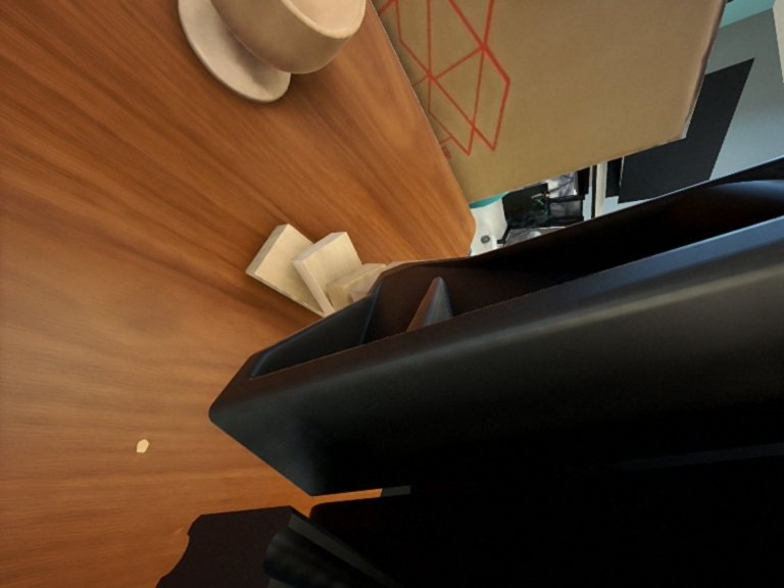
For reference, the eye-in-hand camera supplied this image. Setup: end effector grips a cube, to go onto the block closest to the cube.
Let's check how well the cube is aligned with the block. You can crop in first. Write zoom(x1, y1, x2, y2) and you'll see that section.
zoom(260, 200, 420, 360)
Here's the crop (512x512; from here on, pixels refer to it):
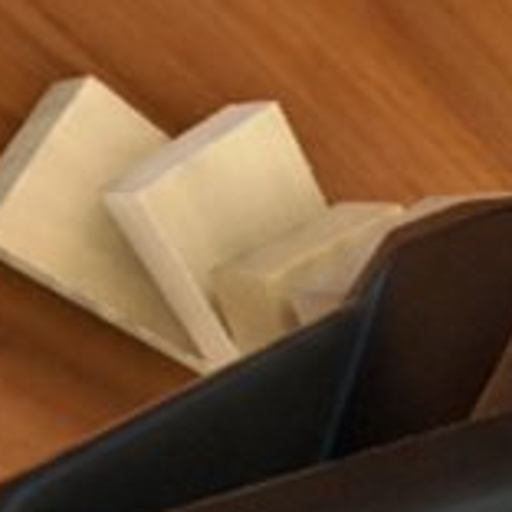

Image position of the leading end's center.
(397, 326)

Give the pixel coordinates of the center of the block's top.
(364, 321)

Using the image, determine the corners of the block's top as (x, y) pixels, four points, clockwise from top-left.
(263, 279), (404, 201), (443, 354), (322, 448)

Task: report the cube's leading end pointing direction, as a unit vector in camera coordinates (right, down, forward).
[-0.64, -0.08, 0.76]

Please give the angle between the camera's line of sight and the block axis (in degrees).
44

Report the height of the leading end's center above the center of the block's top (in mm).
6.9

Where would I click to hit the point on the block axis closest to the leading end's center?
(396, 327)

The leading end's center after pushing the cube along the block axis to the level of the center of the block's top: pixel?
(366, 320)

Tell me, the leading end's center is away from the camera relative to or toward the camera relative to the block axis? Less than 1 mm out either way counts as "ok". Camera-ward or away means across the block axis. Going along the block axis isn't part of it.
ok

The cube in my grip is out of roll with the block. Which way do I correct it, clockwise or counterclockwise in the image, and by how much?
Clockwise, by 5°.

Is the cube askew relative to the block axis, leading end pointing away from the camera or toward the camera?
away

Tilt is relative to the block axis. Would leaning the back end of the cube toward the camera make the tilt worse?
Yes
